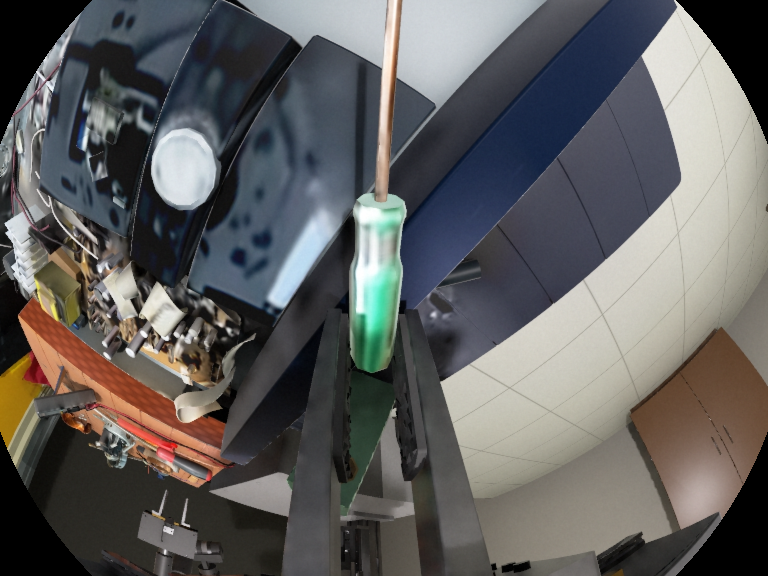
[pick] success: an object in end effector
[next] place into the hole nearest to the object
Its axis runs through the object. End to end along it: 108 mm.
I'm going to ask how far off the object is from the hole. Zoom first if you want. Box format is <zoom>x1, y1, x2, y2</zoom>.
<zoom>120, 170, 450, 500</zoom>
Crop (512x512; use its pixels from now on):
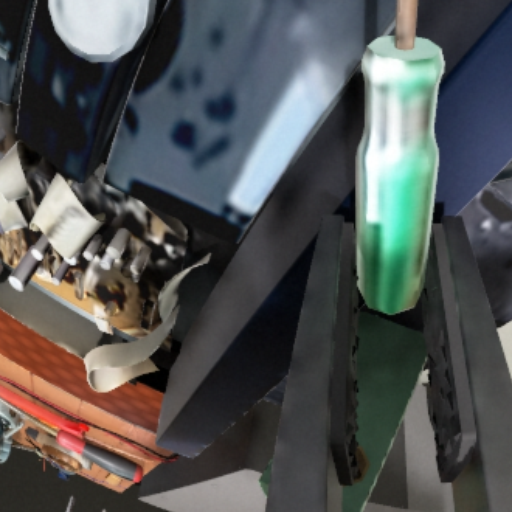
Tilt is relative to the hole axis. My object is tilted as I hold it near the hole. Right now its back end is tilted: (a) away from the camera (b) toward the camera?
b
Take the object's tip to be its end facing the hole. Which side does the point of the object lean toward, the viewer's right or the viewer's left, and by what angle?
The viewer's right, 4.8°
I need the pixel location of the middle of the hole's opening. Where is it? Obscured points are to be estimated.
(343, 462)
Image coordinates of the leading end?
(390, 292)
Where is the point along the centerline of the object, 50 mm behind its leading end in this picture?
(402, 76)
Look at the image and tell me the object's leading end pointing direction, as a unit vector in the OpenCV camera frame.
[-0.06, 0.78, 0.63]
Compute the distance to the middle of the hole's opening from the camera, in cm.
19.4 cm
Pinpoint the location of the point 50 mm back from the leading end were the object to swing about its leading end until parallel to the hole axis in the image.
(432, 68)
